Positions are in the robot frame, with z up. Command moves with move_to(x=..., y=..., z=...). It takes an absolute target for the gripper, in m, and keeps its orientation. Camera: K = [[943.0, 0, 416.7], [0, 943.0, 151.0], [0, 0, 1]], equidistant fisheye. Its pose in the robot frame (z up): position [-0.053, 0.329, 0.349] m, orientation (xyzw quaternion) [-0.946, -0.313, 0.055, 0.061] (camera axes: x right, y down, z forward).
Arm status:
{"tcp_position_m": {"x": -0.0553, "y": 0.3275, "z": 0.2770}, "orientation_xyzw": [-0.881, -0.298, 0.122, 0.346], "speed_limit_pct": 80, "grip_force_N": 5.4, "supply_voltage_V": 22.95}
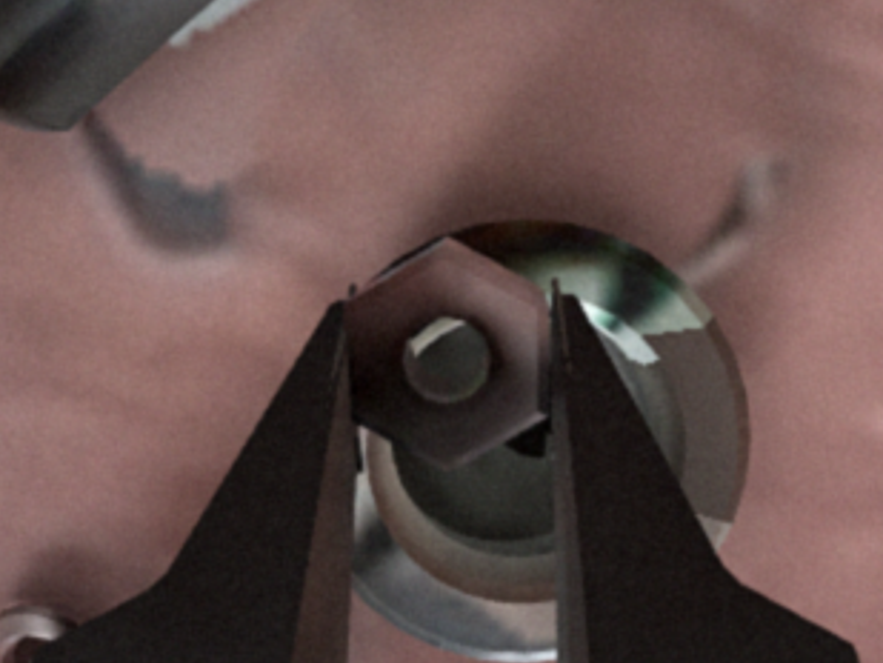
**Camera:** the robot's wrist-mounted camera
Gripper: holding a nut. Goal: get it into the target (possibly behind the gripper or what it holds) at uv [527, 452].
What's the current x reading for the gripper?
-0.0553
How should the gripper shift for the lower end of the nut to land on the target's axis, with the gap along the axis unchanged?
move_to(x=-0.0447, y=0.3237, z=0.2770)
